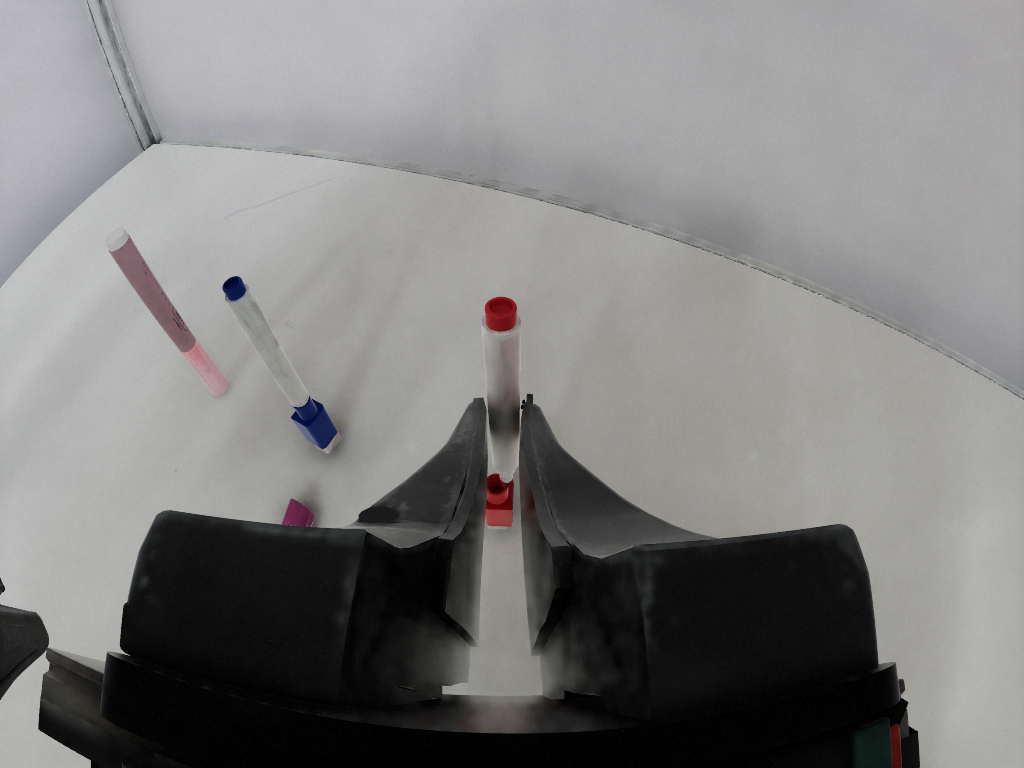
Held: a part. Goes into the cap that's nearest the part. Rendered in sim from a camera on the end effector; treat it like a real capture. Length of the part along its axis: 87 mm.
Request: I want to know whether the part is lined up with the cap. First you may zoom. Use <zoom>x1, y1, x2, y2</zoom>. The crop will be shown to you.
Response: <zoom>460, 440, 560, 540</zoom>
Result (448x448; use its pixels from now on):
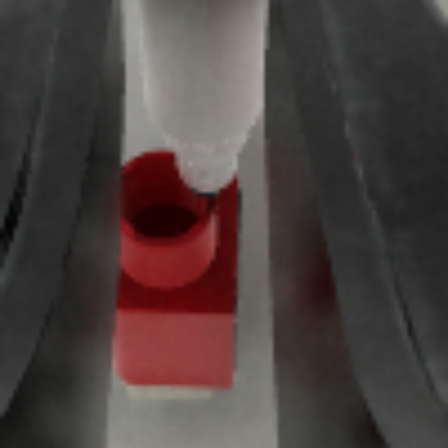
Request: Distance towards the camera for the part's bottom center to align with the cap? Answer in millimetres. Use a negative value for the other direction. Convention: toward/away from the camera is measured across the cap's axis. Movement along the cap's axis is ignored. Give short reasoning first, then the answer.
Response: Bottom at (207, 187), cap at (162, 197)
Gap along the axis ≈ 1.1 mm
Pushed straight in, it lands at (207, 192)
Its miss has a component of 3.8 px further from the camera
Scale that way ≈ 10.99 px/mm
Offset = 3.8 / 10.99 = 0.3 mm
So: +0.3
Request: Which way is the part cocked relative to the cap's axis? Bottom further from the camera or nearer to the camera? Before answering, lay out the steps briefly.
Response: If it were straight, the part would be seen about 22° from end-on
It's seen about 27° from end-on
Its back end leans 27 - 22 = 5° further from the camera, so its bottom points nearer to the camera
So: Nearer
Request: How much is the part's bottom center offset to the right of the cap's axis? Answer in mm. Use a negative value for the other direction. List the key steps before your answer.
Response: Bottom at (207, 187), cap at (162, 197)
Gap along the axis ≈ 1.1 mm
Pushed straight in, it lands at (207, 192)
Its miss has a component of 45.7 px to the right
Scale that way ≈ 11.94 px/mm
Offset = 45.7 / 11.94 = 3.8 mm
So: +3.8
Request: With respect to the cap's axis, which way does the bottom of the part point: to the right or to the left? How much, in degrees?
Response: Right, 1°
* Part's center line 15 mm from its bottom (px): (204, 98)
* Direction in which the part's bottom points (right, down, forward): [0.01, 0.63, 0.78]
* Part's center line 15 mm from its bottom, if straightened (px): (206, 113)
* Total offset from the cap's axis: 3.8 mm
